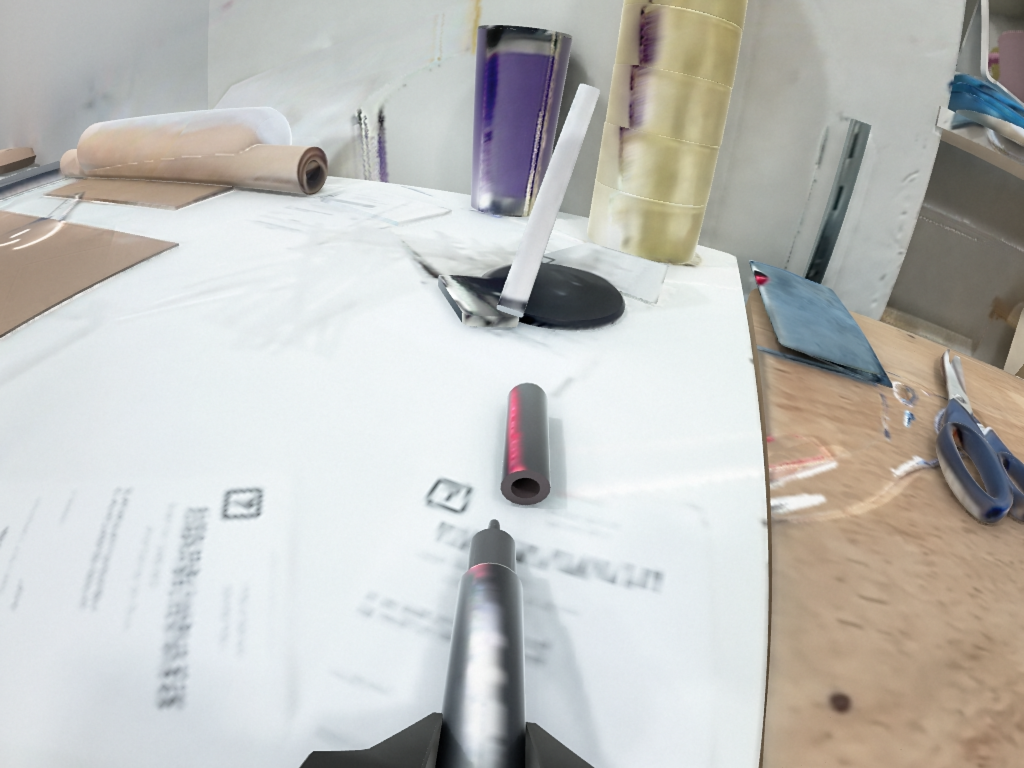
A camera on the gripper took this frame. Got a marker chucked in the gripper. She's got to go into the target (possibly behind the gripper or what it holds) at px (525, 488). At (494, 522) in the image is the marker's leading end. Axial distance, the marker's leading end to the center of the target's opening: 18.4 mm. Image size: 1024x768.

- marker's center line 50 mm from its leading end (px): (486, 651)
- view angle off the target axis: 45°
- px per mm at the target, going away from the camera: 2.3
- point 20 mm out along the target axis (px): (524, 538)
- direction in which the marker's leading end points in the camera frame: [0.00, -0.27, 0.96]
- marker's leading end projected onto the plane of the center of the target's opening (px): (498, 476)
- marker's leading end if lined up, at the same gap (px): (524, 534)
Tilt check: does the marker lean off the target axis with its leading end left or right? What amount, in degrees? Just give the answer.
left, 1°
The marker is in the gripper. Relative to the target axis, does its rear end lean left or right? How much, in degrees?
right, 1°
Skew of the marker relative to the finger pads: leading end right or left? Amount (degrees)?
left, 1°
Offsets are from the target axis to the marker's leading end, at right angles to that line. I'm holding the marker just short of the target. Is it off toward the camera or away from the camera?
It's off toward the camera.
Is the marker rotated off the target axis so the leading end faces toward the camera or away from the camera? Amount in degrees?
away, 19°
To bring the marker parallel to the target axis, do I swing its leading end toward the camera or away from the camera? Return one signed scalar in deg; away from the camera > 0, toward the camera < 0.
-19
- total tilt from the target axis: 19°
